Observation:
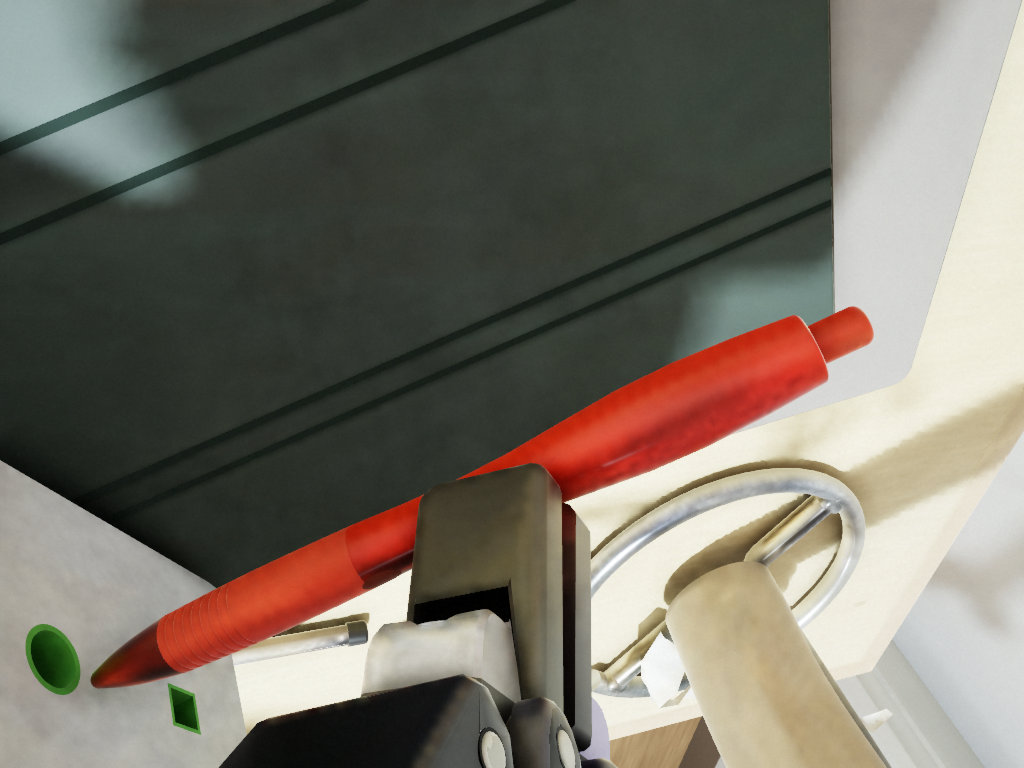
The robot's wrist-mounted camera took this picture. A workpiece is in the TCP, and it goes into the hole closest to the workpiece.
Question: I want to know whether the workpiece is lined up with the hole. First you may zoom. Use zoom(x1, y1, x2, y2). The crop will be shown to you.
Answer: zoom(0, 378, 390, 768)
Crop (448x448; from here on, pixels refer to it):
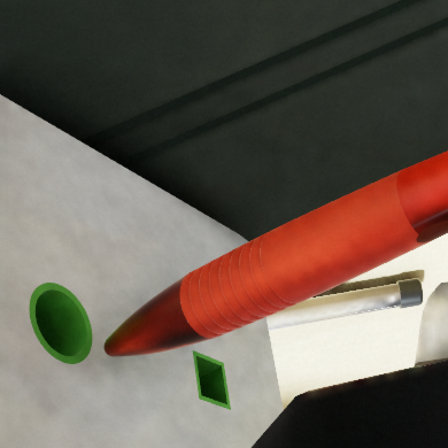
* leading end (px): (109, 348)
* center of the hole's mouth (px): (61, 322)
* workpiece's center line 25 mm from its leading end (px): (242, 286)
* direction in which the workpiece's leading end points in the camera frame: [-0.88, 0.43, 0.18]
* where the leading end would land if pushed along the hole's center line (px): (94, 356)
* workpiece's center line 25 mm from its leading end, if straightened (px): (248, 273)

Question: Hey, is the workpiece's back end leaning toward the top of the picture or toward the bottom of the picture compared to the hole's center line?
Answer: down

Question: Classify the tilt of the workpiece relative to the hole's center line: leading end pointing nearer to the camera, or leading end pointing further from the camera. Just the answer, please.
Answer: further

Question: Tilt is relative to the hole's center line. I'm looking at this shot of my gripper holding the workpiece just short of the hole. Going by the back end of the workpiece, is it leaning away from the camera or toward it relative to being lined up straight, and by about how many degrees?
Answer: Toward the camera, 8°

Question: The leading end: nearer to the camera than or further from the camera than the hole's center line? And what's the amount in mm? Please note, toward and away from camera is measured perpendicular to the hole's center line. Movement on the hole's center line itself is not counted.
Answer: further, 3 mm

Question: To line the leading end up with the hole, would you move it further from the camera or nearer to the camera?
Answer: nearer
